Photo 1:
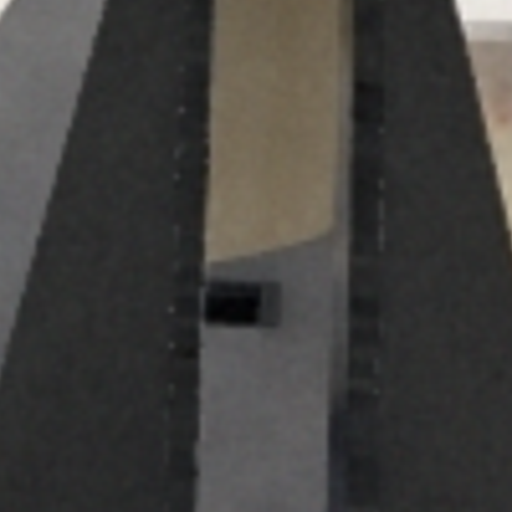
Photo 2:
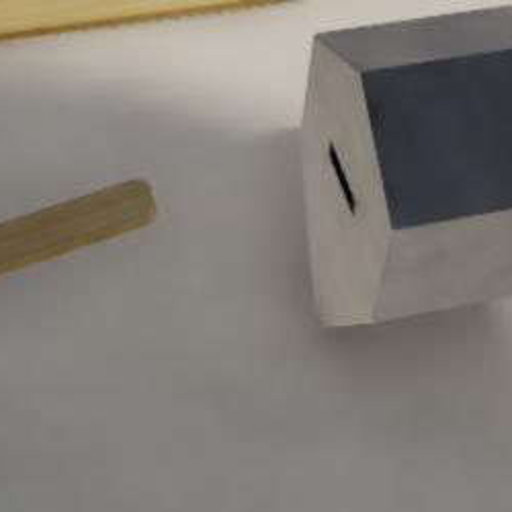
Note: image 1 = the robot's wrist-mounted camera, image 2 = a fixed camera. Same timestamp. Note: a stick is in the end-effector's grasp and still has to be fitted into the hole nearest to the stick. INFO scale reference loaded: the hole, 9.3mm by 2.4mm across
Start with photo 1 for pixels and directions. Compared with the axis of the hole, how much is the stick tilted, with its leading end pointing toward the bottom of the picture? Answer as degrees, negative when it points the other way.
14.2
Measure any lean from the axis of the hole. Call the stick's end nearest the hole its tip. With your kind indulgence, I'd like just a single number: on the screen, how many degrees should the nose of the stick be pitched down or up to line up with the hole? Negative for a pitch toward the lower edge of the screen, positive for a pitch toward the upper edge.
+14.2°
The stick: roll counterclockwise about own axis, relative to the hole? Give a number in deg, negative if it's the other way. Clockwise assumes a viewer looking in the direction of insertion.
15.5
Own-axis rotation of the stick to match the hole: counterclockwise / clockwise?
clockwise
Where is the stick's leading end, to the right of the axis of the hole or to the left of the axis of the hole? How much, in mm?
right, 4 mm
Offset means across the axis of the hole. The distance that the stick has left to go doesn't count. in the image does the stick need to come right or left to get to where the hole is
left
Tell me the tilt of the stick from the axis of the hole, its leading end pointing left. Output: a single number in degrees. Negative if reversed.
0.5
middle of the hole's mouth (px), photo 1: [186, 301]
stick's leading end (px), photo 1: [253, 238]
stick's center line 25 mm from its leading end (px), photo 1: [267, 61]
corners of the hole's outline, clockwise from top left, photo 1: [110, 278], [263, 284], [261, 324], [108, 317]
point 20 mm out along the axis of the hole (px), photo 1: [184, 277]
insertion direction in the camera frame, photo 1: [-0.04, 0.22, 0.97]
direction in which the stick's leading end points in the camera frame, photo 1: [-0.05, 0.46, 0.89]
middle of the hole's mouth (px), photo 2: [341, 178]
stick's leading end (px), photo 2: [153, 197]
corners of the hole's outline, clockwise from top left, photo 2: [332, 146], [353, 198], [351, 209], [330, 158]
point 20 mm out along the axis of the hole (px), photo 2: [197, 202]
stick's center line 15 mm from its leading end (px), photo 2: [47, 233]
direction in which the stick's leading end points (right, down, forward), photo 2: [0.95, -0.32, 0.01]
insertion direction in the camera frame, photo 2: [0.96, -0.19, 0.22]
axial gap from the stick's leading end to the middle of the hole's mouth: 25 mm
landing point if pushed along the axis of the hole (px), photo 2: [332, 167]
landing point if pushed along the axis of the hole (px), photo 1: [246, 272]
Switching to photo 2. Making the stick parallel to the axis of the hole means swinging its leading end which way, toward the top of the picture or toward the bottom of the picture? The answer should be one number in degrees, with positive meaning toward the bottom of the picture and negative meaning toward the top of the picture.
8.9
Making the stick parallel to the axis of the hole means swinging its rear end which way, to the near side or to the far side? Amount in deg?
near side, 11.2°
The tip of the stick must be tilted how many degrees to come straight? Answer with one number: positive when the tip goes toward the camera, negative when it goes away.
-11.2°
